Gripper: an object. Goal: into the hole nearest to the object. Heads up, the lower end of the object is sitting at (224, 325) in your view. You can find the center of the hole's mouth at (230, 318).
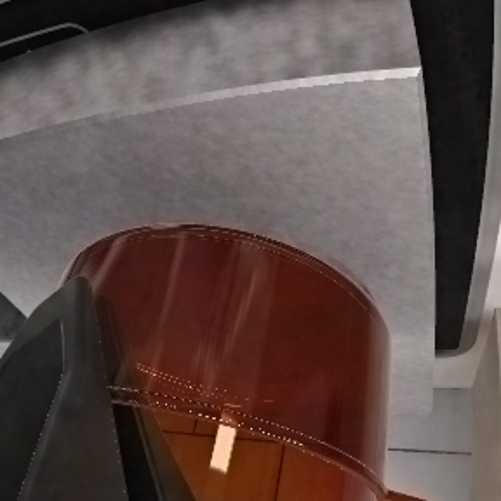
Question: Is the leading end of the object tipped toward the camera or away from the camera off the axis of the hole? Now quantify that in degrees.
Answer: Toward, 0.6°
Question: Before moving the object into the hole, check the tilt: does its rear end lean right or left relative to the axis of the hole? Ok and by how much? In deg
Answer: Left, 1.4°
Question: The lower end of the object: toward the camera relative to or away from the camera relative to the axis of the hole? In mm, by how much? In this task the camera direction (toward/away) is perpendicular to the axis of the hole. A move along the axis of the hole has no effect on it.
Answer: Toward, 21.0 mm
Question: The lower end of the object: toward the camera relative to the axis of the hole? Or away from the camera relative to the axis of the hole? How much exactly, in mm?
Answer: Toward, 21.0 mm
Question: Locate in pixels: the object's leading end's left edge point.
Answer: (71, 291)
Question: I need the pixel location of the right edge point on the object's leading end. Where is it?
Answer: (379, 362)
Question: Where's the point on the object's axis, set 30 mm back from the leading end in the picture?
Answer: (196, 442)
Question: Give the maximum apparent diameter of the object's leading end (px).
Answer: 326 px
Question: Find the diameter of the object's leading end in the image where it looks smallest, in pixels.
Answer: 164 px
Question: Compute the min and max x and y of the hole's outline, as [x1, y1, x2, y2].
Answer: [87, 220, 379, 383]
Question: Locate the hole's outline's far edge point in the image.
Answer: (217, 377)
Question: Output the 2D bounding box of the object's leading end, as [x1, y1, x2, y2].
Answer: [69, 218, 388, 394]
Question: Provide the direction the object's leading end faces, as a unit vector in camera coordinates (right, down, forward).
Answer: [0.24, -0.87, 0.44]
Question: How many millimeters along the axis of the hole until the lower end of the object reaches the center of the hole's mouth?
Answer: 14.6 mm
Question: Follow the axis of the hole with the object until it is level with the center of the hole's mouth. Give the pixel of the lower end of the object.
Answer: (234, 277)
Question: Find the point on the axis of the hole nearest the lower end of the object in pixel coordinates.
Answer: (221, 363)
